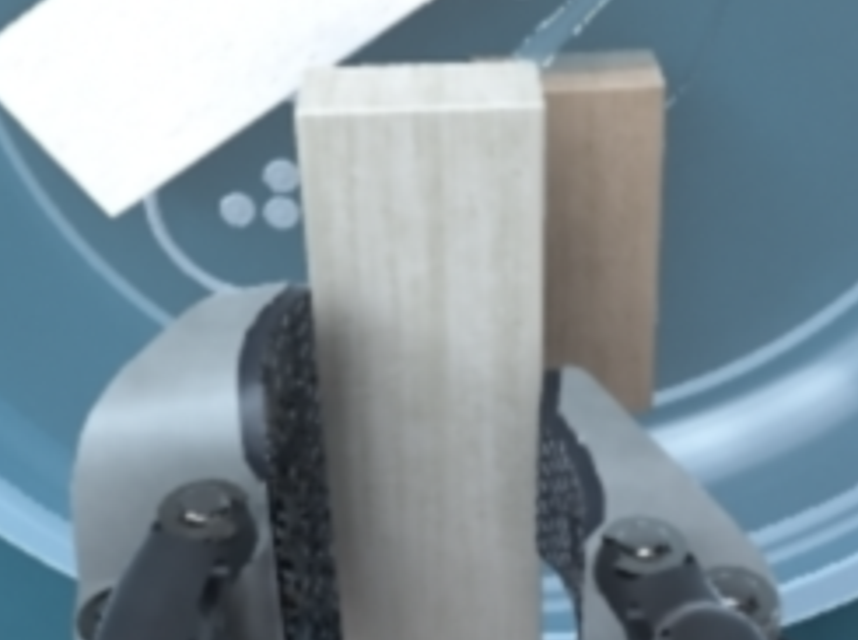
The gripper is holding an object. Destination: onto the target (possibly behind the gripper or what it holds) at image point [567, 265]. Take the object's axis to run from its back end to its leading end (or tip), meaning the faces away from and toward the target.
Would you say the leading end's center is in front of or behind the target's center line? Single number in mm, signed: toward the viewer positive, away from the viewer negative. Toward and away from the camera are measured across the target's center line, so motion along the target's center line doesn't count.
-0.6
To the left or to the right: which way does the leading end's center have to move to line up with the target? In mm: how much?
21.6 mm right
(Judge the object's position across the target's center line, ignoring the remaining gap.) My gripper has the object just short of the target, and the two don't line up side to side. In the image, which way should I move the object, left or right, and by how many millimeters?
Right, 21.6 mm
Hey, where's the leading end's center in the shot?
(432, 358)
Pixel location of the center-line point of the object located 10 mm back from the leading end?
(432, 398)
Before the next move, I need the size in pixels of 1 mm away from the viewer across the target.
5.5
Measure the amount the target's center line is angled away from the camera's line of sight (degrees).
31
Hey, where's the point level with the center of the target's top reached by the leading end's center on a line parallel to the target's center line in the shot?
(430, 282)
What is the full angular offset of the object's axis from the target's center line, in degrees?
1
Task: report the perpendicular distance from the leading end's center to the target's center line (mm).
21.7
